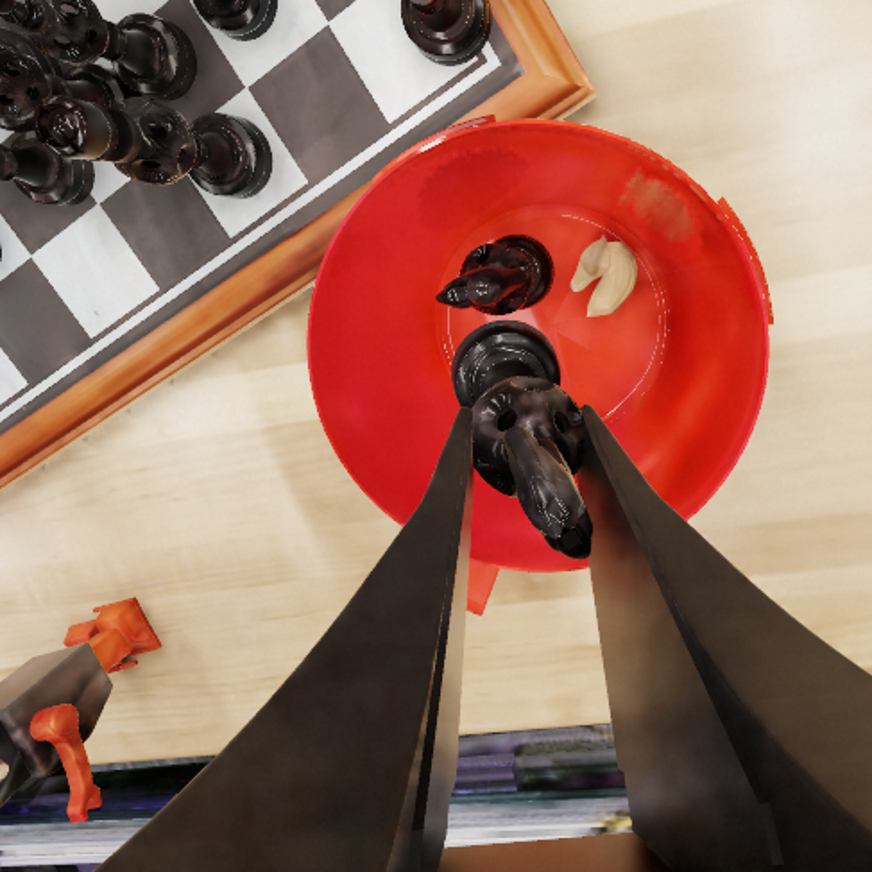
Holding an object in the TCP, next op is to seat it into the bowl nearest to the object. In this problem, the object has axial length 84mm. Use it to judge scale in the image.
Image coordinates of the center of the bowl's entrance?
(530, 364)

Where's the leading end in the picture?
(505, 372)

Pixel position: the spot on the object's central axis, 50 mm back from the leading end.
(527, 443)

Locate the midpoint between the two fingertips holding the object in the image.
(520, 414)

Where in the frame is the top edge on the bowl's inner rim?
(529, 120)

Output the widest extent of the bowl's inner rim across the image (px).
453 px

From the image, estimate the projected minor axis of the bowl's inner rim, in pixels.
440 px

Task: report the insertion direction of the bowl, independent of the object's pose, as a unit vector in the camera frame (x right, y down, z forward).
[0.09, -0.23, 0.97]

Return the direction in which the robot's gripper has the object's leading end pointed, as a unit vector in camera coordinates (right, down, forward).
[-0.15, -0.30, 0.94]

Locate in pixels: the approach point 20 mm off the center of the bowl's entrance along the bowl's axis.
(521, 381)

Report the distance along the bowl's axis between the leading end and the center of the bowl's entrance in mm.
Can't tell exactly from nearly end-on: probably 0 to 9 mm. A side view would settle it.

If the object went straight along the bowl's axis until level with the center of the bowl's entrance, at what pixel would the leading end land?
(508, 367)

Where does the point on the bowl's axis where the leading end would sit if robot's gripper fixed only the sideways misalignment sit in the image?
(527, 369)

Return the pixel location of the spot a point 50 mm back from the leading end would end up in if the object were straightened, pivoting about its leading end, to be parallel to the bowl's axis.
(470, 427)

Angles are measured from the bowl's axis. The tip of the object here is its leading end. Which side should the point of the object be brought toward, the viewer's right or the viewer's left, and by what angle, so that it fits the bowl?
The viewer's right, 14°

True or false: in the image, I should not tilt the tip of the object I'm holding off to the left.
True

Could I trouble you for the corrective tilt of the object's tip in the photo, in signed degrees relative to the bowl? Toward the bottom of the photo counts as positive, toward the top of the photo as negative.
+4°

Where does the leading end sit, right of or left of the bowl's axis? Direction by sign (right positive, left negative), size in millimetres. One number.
-6.4

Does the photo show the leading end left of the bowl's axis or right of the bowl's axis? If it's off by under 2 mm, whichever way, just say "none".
left

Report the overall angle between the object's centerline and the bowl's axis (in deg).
14 deg
